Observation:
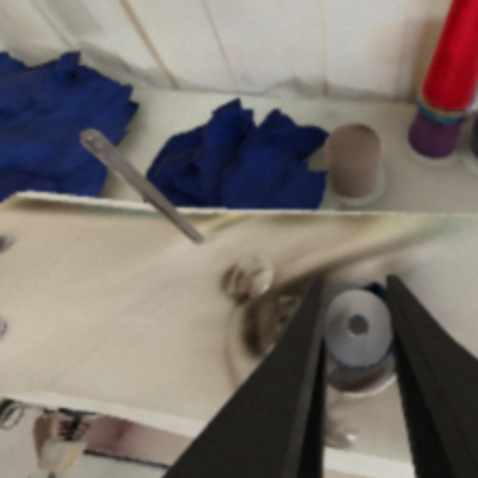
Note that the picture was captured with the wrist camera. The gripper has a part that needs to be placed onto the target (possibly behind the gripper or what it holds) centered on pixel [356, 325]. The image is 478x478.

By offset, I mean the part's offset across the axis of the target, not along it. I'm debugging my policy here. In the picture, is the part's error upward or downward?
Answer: Downward
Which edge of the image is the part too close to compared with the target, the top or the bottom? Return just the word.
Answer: bottom
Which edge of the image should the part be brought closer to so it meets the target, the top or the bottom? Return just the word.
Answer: top
